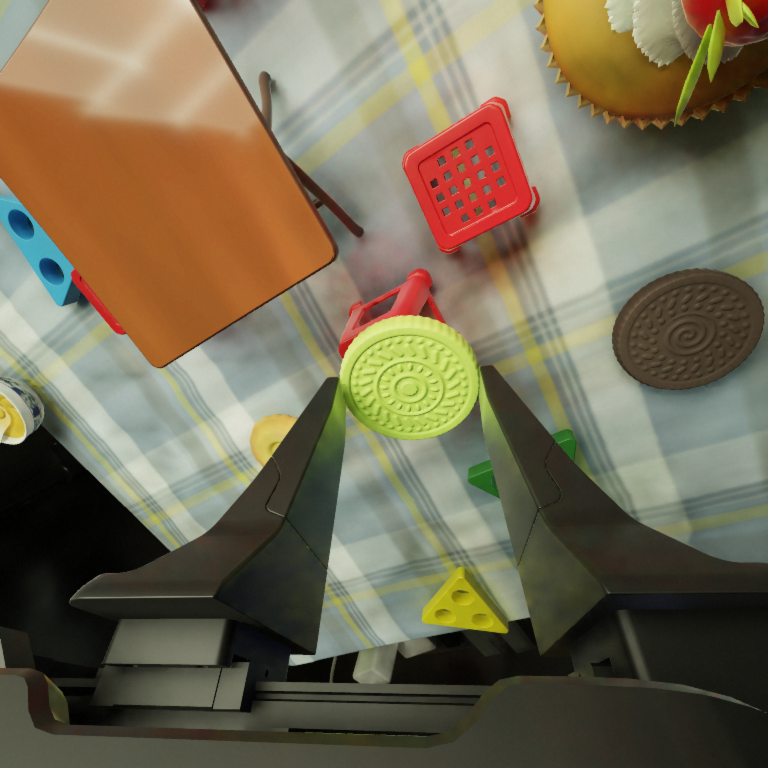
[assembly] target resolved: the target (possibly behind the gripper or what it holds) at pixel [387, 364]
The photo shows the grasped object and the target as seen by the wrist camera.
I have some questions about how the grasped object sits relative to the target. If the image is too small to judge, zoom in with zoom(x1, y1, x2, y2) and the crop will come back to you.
zoom(260, 240, 530, 510)
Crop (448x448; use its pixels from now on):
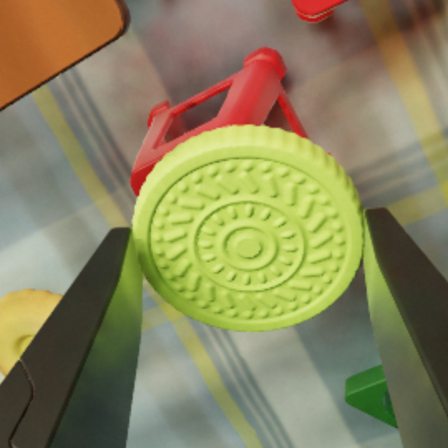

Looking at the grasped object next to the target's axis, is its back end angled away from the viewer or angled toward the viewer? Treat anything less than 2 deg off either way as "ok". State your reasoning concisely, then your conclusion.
Leading end at x=248, y=225
10 mm back along its center line: x=247, y=256
If it were straight, that would be at x=240, y=249
The difference has a component of 3.8 px away from the viewer
At about 4.73 px/mm, that's 3.8 / 4.73 = 0.8 mm
Its back end leans asin(0.8 / 10) = 5° that way, so its leading end points toward the viewer
Answer: away
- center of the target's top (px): x=211, y=205
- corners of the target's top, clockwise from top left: x=120, y=175, x=237, y=115, x=303, y=236, x=188, y=283
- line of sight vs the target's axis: 27 deg
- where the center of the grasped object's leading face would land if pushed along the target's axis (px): x=253, y=210
